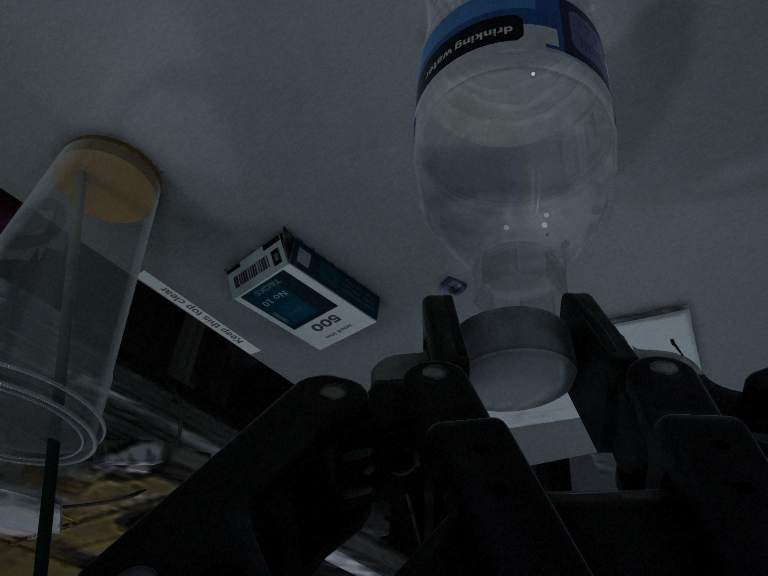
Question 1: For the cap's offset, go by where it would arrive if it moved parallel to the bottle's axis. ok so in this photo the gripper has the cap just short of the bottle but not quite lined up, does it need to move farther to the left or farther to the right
farther to the right

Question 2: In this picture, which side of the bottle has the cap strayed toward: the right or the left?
It has strayed toward the left.

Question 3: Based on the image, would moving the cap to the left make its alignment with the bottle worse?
Yes

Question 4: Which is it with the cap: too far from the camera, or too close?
Too close to the camera, 4 mm.

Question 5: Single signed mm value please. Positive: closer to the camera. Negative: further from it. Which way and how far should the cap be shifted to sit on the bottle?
-4

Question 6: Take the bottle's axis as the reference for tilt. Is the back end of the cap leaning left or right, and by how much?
Right, 6°

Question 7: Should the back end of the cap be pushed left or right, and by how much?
Left, 6°
